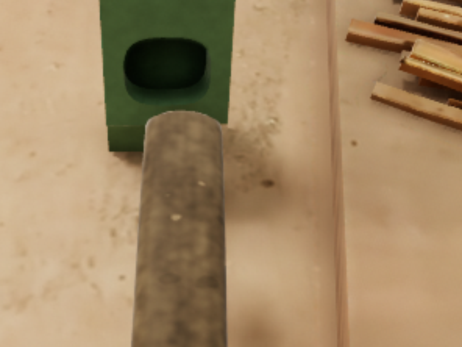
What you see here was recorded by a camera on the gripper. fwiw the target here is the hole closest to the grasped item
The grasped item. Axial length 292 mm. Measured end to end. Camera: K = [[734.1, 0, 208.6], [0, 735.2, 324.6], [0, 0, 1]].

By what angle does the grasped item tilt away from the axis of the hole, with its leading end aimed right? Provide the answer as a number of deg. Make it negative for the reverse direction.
9
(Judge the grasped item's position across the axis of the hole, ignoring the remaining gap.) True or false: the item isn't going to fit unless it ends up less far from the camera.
True
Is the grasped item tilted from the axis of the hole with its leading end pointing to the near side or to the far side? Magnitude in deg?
18° to the near side
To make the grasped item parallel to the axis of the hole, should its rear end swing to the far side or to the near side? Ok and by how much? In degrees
18° to the near side
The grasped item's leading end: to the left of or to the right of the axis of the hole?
right
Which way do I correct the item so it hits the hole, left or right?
left
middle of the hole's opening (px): (167, 72)
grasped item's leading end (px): (183, 127)
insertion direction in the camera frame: [-0.11, -0.66, 0.74]
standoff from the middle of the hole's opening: 34.1 mm
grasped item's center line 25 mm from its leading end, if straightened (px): (191, 166)
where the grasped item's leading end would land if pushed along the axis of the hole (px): (175, 82)
